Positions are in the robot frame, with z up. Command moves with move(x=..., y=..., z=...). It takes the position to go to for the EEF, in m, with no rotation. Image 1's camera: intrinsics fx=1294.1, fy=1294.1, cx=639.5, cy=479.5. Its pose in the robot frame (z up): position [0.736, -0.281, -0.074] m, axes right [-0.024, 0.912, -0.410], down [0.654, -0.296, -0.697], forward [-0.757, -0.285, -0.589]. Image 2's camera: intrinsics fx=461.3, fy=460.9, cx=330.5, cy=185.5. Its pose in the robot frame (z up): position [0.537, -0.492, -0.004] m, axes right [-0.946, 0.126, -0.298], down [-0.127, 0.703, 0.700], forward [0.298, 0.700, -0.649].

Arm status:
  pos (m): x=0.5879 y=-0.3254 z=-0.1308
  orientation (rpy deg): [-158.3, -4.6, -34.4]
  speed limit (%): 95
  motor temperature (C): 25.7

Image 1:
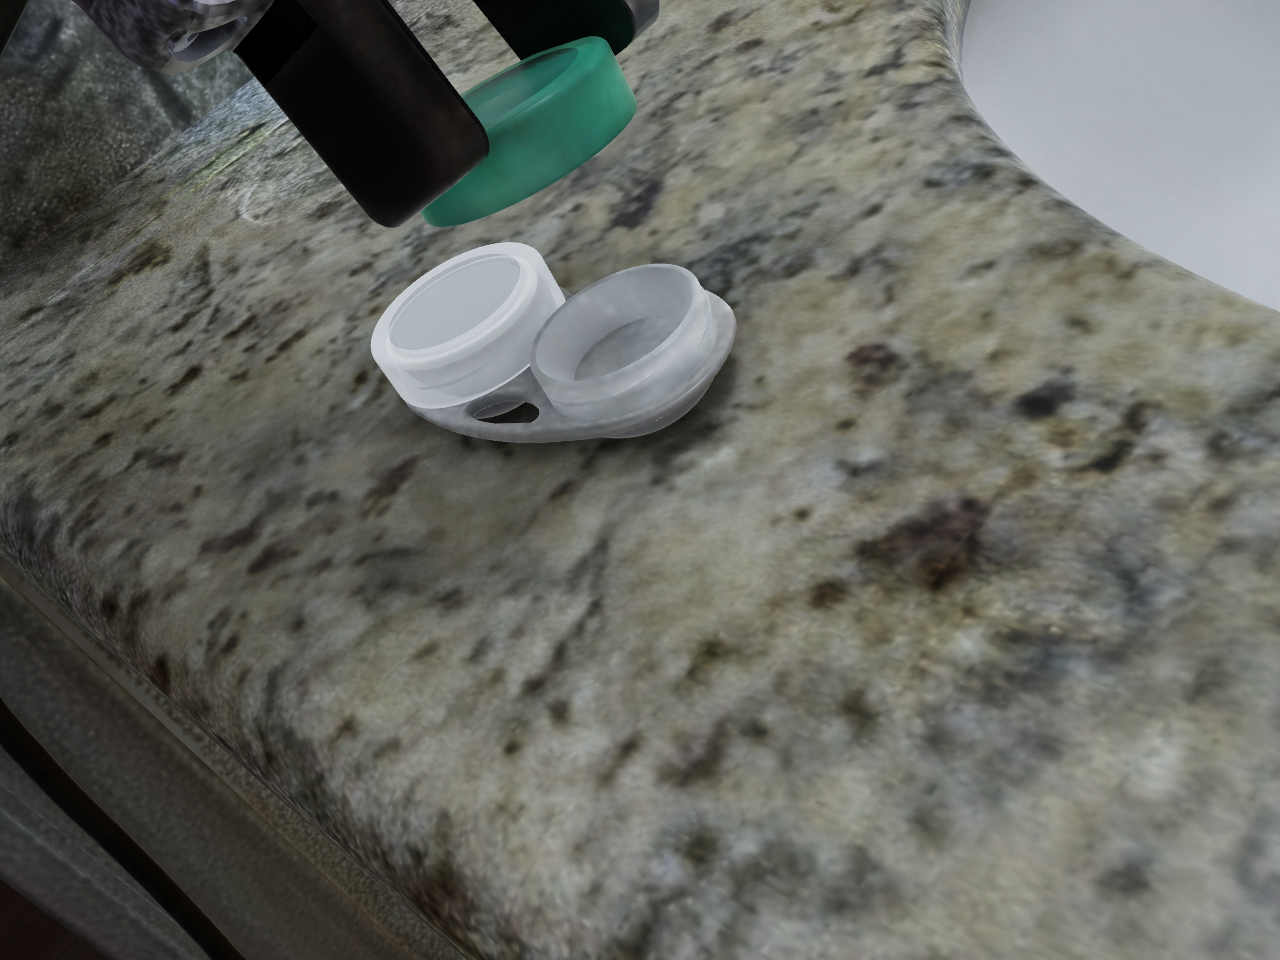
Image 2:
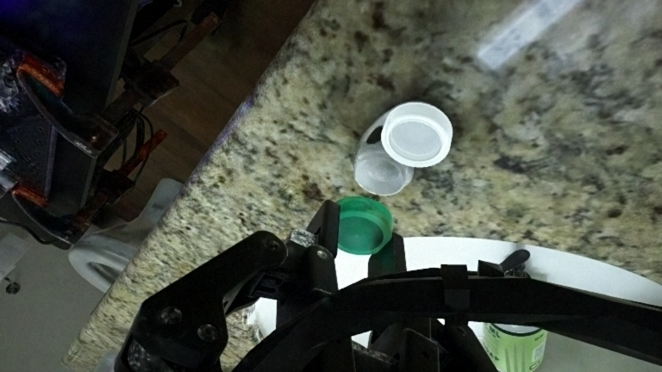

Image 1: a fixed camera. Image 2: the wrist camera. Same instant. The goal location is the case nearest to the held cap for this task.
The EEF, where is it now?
x=0.5879 y=-0.3254 z=-0.1308
